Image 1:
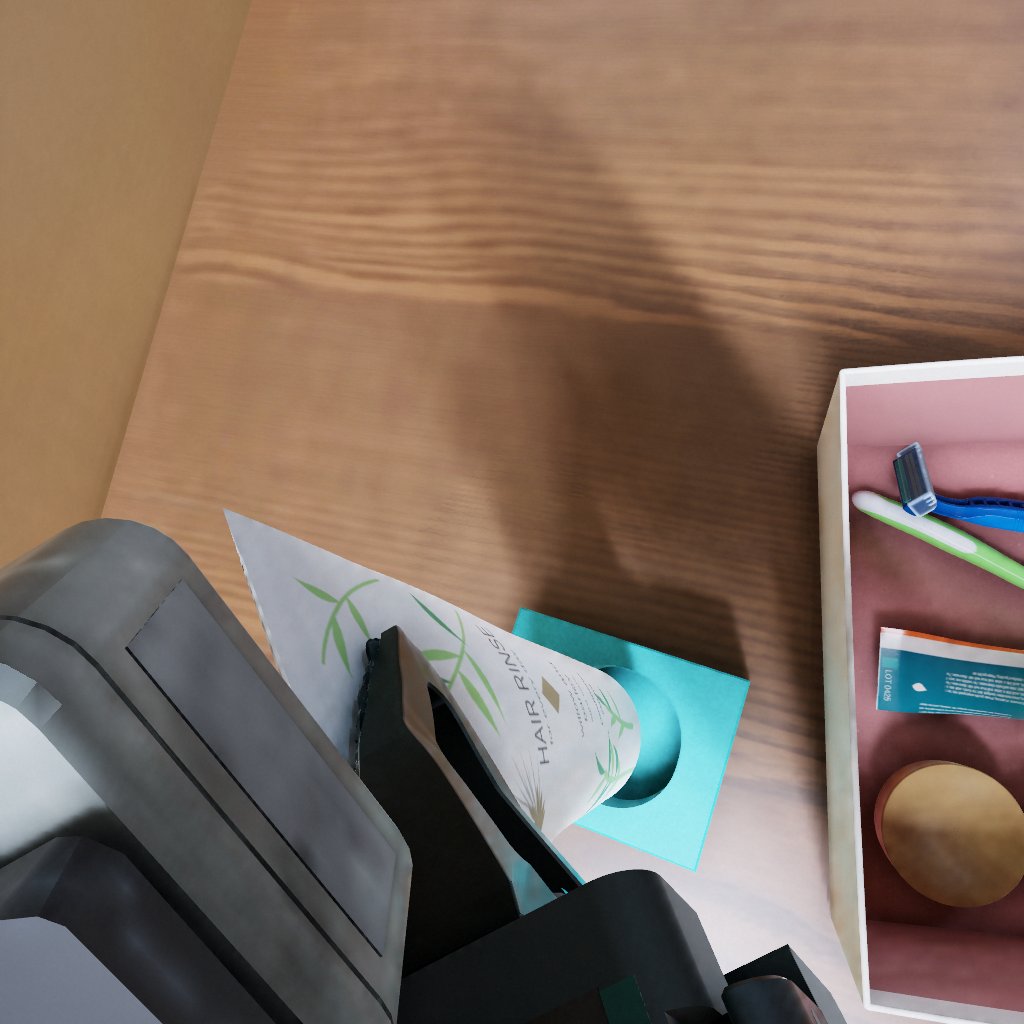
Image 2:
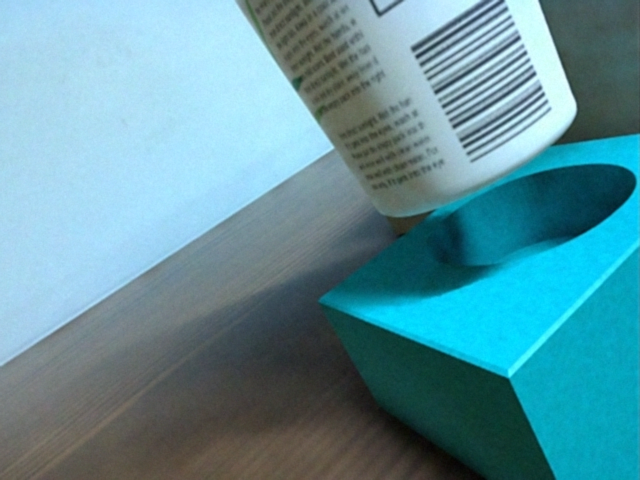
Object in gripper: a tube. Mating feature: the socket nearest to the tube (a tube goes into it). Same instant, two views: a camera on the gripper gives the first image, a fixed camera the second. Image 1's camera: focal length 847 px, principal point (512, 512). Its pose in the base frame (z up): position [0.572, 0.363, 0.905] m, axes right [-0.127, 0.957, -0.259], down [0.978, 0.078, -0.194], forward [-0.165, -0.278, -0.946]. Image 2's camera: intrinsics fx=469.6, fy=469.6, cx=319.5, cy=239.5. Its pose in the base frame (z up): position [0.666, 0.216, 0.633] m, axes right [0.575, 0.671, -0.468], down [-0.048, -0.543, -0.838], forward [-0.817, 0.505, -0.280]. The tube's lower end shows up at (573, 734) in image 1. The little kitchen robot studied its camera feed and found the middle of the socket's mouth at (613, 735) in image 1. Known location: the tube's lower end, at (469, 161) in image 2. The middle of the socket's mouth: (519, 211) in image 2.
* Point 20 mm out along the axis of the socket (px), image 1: (605, 738)
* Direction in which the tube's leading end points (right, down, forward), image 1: [0.29, 0.26, 0.92]
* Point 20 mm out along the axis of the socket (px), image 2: (492, 143)
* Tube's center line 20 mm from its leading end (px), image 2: (428, 86)
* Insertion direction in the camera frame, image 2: [0.47, 0.84, 0.28]
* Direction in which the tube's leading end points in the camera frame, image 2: [0.53, 0.81, 0.25]
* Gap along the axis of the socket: 21 mm
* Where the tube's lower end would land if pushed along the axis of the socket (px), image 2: (500, 234)
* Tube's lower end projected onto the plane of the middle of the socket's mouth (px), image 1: (583, 731)
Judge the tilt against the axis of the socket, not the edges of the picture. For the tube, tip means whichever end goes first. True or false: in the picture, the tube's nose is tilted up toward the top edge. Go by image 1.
False
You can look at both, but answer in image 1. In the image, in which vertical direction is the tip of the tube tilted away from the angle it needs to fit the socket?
Down
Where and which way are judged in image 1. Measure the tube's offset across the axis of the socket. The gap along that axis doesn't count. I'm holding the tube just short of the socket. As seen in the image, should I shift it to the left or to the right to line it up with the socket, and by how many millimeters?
To the right, 11 mm
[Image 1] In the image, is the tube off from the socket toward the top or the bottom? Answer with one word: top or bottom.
top
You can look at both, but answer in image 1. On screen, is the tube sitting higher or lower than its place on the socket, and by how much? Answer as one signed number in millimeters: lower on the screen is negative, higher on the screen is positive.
+1 mm
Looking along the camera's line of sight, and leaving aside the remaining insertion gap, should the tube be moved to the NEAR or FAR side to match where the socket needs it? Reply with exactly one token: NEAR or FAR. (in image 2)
FAR
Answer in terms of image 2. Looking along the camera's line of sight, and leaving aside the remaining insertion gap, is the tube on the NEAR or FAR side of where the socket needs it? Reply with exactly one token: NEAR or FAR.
NEAR
